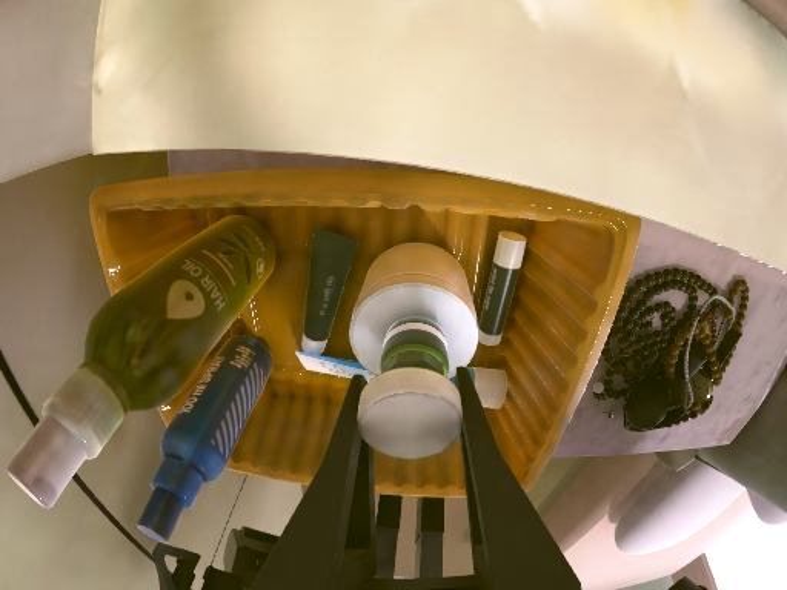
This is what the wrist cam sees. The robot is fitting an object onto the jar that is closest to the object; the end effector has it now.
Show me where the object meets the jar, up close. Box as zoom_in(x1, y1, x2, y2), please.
zoom_in(300, 220, 580, 500)
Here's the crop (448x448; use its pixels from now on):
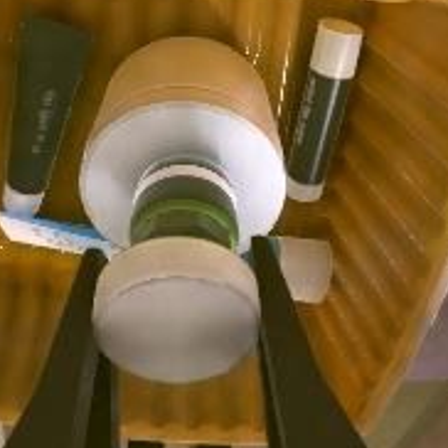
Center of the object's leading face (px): (177, 298)
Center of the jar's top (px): (182, 264)
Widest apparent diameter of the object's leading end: 162 px
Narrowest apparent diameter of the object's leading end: 118 px
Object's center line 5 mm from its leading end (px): (177, 316)
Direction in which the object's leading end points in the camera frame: [0.04, -0.43, 0.90]
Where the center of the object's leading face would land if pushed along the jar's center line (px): (182, 212)
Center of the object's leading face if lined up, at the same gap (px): (177, 351)

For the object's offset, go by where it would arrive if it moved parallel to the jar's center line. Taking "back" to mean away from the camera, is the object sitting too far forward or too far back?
too far forward

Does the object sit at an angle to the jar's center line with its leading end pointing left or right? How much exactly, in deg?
Left, 2°
